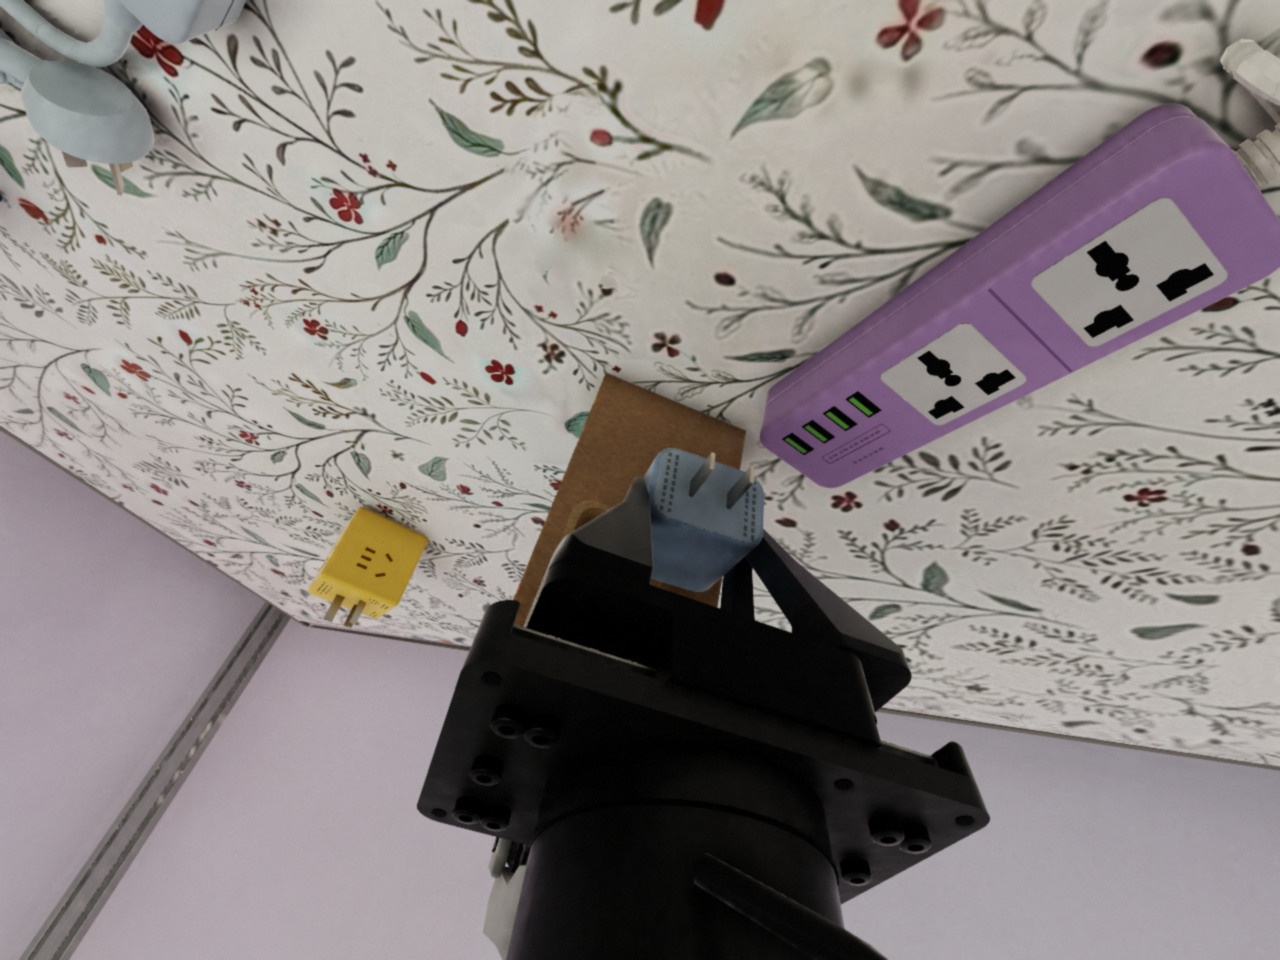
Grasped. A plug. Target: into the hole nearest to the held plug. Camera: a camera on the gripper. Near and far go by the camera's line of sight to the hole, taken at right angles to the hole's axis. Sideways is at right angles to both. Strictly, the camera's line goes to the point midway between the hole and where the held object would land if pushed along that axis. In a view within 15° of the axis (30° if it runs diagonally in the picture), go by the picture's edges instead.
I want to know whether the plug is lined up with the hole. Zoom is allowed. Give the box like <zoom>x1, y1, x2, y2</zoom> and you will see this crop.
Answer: <zoom>470, 450, 750, 730</zoom>
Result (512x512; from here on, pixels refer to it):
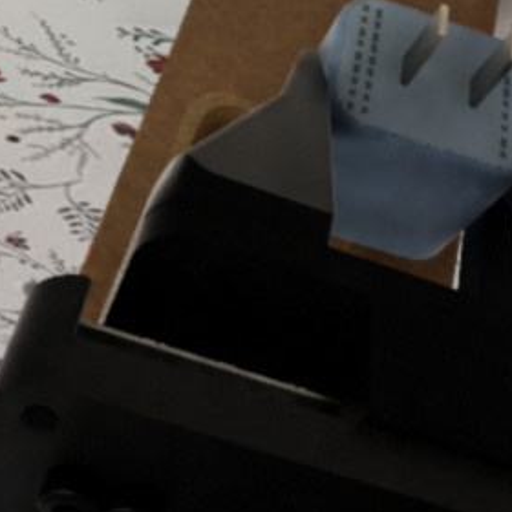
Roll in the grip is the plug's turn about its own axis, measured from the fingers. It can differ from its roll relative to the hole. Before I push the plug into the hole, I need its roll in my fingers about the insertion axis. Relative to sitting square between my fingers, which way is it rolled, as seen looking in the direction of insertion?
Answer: Counterclockwise
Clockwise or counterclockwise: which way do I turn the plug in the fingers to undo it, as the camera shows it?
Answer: clockwise
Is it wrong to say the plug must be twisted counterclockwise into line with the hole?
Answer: Yes
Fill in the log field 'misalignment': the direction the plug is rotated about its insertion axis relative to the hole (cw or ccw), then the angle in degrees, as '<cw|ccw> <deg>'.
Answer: ccw 5
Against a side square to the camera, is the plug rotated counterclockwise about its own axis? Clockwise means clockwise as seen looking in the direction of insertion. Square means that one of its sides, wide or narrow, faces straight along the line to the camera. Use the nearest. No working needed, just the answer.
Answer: Yes
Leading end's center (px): (359, 179)
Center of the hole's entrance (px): (273, 183)
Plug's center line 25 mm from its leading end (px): (407, 120)
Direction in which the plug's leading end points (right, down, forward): [-0.31, 0.53, 0.79]
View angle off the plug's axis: 34°
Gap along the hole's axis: 18 mm
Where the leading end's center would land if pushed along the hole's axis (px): (330, 215)
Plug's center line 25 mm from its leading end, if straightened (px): (406, 120)
